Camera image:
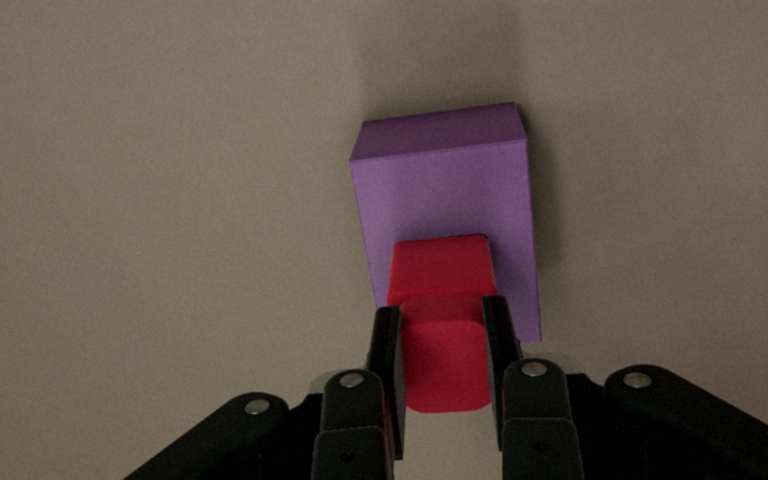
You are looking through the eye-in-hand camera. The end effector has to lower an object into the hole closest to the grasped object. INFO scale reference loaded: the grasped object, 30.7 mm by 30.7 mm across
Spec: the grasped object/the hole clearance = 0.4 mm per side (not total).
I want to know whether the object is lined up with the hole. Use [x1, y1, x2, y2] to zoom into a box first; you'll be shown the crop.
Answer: [280, 160, 600, 480]
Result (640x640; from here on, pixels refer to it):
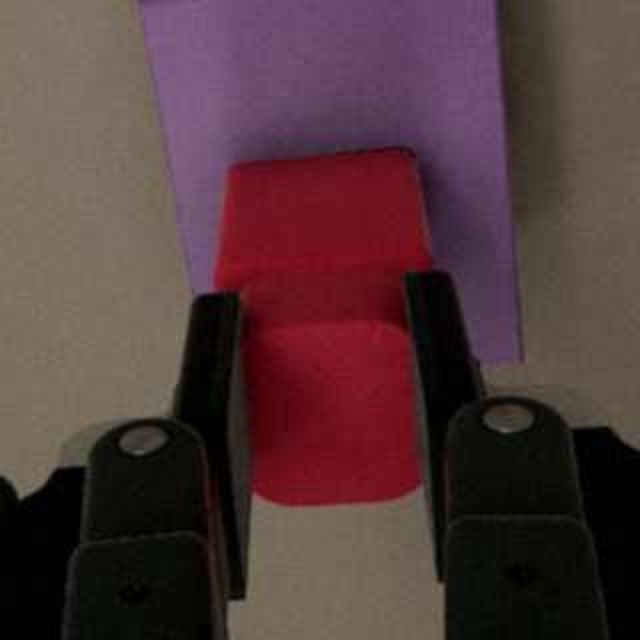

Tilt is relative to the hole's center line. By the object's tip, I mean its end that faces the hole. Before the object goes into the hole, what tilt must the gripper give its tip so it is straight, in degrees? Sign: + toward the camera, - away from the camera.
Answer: +5°

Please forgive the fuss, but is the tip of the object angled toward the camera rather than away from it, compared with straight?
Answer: No

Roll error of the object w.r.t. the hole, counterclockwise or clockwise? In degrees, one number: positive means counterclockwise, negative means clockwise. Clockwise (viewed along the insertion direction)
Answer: -2

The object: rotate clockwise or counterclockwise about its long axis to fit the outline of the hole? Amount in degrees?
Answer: 2° counterclockwise

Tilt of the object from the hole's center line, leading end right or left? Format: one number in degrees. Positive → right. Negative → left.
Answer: -1

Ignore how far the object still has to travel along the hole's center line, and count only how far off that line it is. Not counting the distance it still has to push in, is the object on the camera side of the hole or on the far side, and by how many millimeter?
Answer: On the camera side, 1.6 mm.

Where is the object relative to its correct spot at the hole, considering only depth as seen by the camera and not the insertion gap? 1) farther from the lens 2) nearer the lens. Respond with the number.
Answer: 2

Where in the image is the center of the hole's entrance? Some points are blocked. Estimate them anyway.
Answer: (329, 240)

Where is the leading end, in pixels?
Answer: (326, 242)

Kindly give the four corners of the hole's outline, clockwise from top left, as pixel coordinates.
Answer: (222, 165), (416, 144), (433, 311), (249, 328)

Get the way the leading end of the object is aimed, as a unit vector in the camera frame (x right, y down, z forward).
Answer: [0.07, -0.35, 0.94]

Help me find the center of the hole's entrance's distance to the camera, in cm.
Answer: 23.8 cm

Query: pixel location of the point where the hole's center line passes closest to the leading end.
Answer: (329, 251)

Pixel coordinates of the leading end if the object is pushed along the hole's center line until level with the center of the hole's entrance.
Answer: (326, 231)
